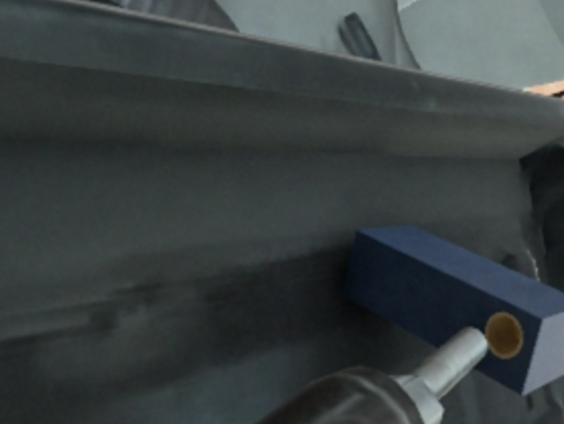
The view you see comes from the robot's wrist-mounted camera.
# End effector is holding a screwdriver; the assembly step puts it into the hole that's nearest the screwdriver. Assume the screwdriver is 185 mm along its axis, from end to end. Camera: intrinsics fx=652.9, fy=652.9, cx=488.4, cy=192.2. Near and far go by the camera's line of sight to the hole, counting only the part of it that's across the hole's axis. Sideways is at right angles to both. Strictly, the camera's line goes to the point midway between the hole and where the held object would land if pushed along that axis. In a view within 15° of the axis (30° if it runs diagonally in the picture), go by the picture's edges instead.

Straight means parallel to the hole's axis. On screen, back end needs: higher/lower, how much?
Higher, 13°
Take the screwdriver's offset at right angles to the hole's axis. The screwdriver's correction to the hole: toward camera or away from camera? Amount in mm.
Away from camera, 2.1 mm.
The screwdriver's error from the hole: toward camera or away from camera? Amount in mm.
Toward camera, 2.1 mm.
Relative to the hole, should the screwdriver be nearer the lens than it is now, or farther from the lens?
Farther
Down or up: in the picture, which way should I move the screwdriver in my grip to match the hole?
down
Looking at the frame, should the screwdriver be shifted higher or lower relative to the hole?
Lower
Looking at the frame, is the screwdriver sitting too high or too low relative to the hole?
Too high
